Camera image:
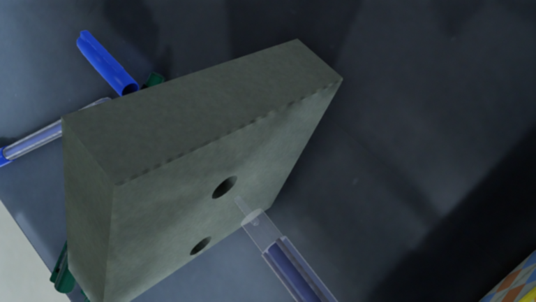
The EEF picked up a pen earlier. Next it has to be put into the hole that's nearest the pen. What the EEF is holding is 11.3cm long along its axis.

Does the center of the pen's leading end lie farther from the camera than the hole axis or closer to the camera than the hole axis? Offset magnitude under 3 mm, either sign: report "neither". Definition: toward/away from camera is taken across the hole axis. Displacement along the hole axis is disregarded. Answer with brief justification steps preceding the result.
Leading end at (236, 197), hole at (224, 187)
Gap along the axis ≈ 6.9 mm
Pushed straight in, it lands at (221, 180)
Its miss has a component of 6.8 px closer to the camera
Scale that way ≈ 1.07 px/mm
Offset = 6.8 / 1.07 = 6.4 mm
=> Closer
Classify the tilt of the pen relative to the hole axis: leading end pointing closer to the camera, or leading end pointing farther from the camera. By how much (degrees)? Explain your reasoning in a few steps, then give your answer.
If it were straight, the pen would be seen about 73° from end-on
It's seen about 71° from end-on
Its tail end leans 73 - 71 = 2° closer to the camera, so its leading end points farther from the camera
=> Farther, 2°
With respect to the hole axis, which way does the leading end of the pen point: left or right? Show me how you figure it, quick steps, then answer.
Leading end at (236, 197)
30 mm back along its center line: (299, 278)
If it were straight, that would be at (305, 273)
The difference has a component of 7.6 px left
At about 3.65 px/mm, that's 7.6 / 3.65 = 2.1 mm
Its tail end leans asin(2.1 / 30) = 4° that way, so its leading end points right
=> Right
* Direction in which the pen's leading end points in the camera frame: [-0.61, -0.71, 0.35]
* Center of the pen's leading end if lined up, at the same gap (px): (238, 202)
